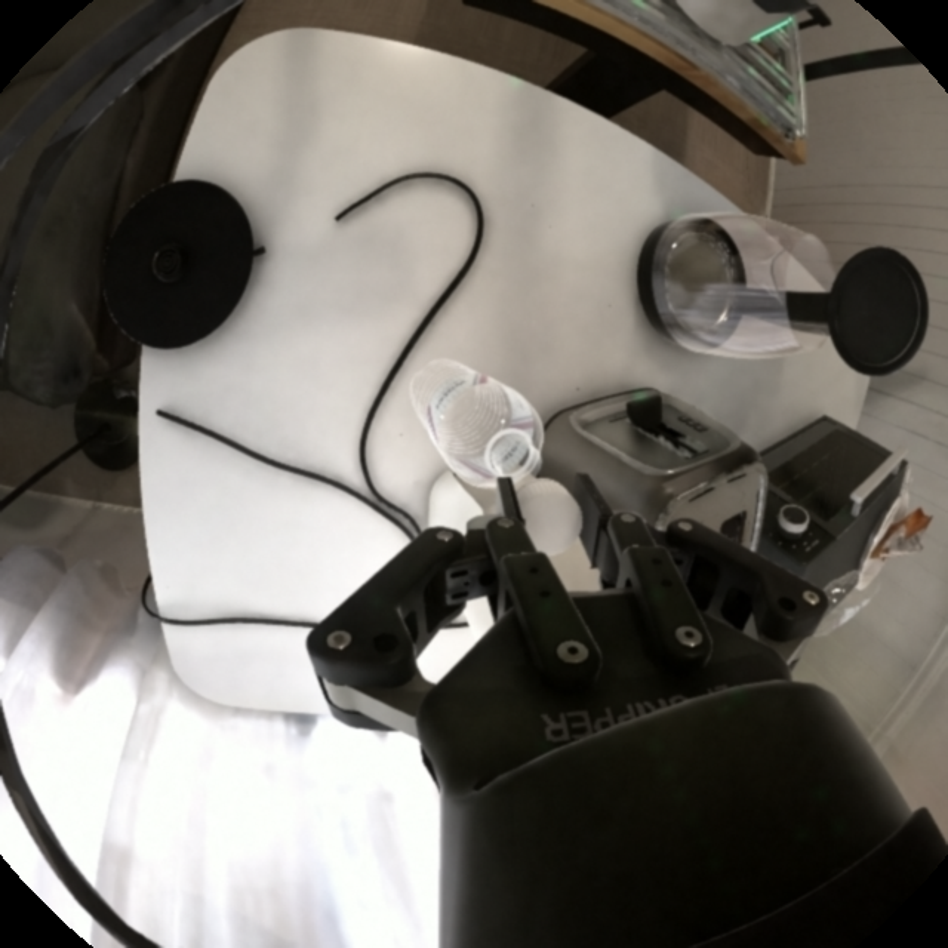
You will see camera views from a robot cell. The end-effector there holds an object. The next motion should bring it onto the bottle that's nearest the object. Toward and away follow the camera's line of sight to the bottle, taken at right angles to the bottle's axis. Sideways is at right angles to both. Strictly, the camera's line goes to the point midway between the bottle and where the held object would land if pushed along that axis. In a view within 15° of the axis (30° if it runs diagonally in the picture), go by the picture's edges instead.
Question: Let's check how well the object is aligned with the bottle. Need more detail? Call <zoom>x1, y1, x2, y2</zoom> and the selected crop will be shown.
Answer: <zoom>430, 410, 590, 570</zoom>
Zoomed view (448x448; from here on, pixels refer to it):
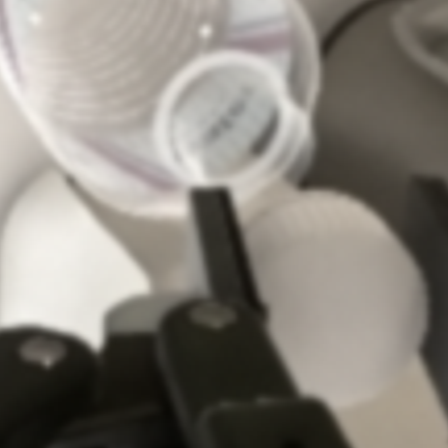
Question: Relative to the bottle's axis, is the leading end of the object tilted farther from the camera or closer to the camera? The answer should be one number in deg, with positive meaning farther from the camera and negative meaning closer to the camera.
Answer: 16.9
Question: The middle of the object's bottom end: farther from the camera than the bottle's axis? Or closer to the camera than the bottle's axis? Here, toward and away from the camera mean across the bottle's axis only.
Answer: closer
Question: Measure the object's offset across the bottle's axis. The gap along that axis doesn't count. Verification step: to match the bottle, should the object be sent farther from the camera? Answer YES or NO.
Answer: YES
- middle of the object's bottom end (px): (310, 280)
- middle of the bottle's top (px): (258, 153)
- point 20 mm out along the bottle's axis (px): (303, 196)
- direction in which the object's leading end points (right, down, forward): [-0.04, -0.23, 0.97]
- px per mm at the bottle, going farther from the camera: 4.7
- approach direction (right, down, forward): [-0.28, -0.38, 0.88]
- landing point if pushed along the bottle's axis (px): (214, 175)
